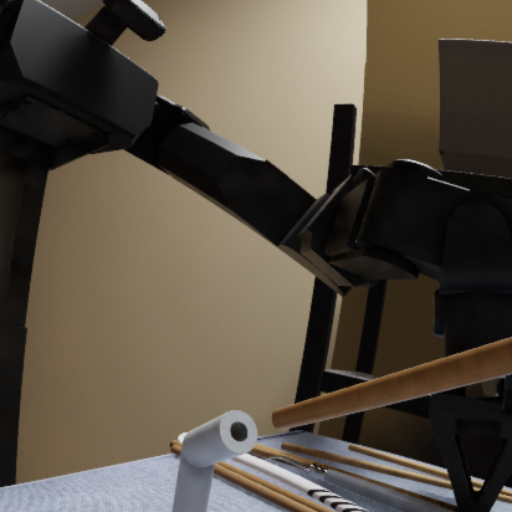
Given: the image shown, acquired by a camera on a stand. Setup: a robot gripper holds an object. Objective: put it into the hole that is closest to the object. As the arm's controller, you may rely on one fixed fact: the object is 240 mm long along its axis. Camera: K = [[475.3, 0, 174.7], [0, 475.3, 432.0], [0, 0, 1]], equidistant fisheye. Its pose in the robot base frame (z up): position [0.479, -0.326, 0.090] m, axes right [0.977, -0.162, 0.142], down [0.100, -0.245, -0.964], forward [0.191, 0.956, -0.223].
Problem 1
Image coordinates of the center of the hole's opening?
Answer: [239, 431]
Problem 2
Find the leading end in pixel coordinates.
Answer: [278, 419]
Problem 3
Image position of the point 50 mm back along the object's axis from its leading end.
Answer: [412, 383]
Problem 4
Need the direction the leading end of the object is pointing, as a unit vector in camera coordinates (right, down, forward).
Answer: [-0.42, 0.14, 0.90]
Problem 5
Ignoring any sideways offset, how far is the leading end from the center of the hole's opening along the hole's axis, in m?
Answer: 0.0286 m
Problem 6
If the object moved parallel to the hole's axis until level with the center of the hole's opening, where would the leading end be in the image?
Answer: [230, 439]
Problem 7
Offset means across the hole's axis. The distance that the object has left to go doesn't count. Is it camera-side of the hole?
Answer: Yes.
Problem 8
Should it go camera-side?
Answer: No.
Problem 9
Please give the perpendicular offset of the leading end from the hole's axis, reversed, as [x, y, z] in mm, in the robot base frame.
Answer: [3.4, 2.3, 2.6]
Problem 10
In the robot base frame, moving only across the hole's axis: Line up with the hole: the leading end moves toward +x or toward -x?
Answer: +x
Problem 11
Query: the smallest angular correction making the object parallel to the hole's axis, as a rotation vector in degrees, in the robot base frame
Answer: [-4, -1, 0]
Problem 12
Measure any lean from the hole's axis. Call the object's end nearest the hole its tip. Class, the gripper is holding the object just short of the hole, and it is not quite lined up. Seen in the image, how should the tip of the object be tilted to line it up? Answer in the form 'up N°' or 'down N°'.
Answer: down 4°
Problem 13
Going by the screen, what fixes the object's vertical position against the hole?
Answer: Bring it higher
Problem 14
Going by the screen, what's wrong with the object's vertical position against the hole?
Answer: It's low
